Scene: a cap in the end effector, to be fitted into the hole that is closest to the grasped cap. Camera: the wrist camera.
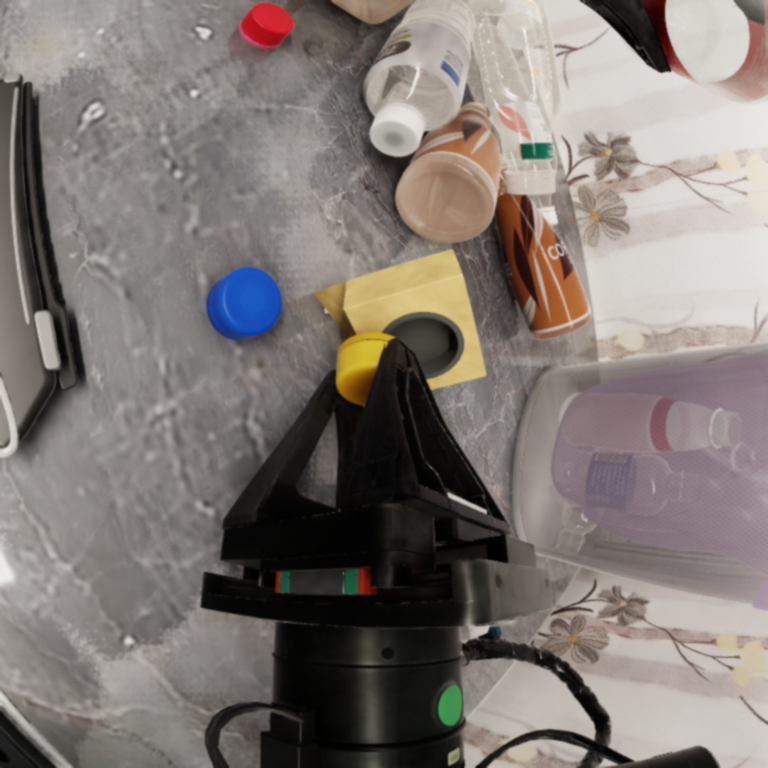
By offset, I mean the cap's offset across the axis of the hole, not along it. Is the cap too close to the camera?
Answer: Yes.

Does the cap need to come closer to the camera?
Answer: No.

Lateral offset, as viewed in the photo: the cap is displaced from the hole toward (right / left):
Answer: Left

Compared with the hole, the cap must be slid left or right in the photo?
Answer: Right

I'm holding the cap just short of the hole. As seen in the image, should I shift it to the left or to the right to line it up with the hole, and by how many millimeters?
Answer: To the right, 21 mm

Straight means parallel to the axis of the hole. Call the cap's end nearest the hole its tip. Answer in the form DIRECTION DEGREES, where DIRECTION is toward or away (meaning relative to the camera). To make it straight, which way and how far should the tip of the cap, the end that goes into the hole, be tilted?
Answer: away 10

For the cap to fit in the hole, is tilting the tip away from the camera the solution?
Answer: Yes

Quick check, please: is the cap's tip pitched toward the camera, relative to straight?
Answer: Yes
